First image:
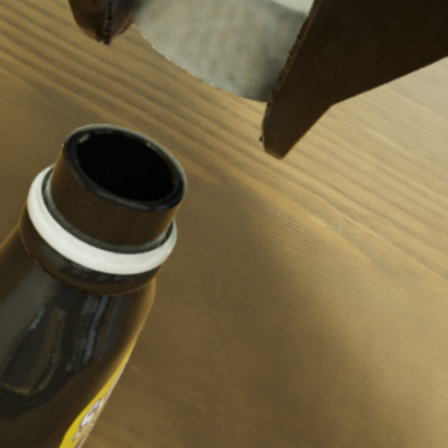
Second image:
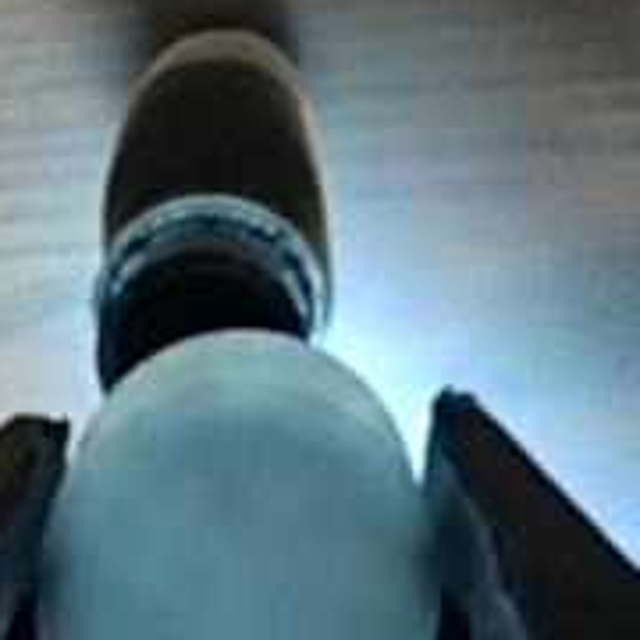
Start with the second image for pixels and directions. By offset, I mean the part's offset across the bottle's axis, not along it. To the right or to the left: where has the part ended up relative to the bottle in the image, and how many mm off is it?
To the right, 5.3 mm

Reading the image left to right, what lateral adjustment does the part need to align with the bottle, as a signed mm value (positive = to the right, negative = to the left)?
-5.3 mm

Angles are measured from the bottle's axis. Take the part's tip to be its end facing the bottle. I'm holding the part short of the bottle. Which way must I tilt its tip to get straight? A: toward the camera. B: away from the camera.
A
